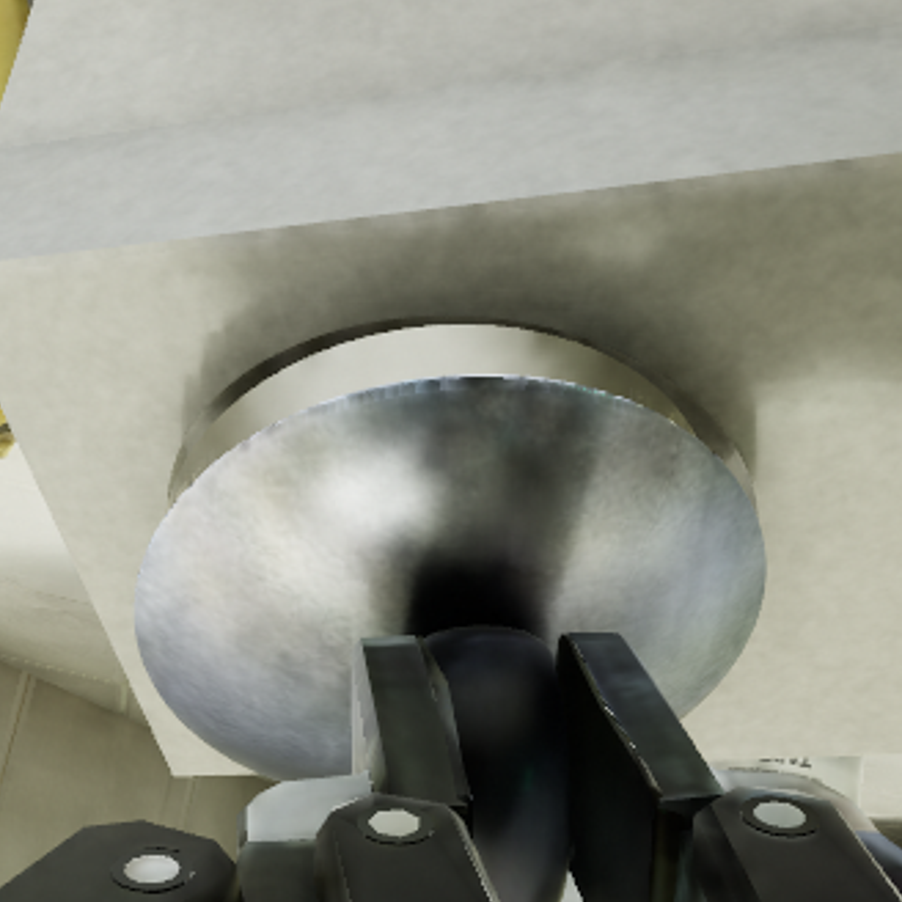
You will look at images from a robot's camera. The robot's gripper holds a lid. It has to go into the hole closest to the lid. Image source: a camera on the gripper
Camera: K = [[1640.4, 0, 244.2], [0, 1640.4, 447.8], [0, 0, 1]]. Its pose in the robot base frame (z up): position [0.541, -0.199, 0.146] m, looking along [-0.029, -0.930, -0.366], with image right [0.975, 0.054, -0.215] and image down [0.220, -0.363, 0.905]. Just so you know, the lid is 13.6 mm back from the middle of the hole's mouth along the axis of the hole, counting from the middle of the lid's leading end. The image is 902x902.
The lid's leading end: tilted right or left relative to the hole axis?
Left
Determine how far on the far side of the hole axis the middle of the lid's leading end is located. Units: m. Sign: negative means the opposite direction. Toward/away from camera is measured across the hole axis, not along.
-0.0148
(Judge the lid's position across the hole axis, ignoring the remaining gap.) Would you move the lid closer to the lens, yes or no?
No
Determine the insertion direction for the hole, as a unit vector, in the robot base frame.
[-0.04, -0.39, -0.92]
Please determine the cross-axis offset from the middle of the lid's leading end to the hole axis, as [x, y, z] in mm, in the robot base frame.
[5.0, -13.1, 5.3]
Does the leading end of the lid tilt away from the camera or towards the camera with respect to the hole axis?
Away
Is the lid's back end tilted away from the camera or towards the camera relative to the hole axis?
Towards
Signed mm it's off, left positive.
2.4 mm
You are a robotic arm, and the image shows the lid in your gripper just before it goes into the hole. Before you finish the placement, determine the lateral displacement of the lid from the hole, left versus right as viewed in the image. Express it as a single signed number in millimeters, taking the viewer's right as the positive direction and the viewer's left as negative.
-2.4 mm
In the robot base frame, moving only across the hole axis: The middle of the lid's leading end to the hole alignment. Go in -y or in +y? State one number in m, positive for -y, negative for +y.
0.0131
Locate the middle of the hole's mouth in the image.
(454, 540)
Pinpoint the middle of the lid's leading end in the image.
(435, 539)
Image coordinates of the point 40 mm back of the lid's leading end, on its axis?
(475, 809)
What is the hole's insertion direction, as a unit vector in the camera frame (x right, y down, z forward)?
[0.13, -0.70, 0.70]
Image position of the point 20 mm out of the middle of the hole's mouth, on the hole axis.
(447, 656)
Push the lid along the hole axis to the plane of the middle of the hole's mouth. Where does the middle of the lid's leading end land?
(441, 462)
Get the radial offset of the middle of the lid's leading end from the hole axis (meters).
0.0150 m
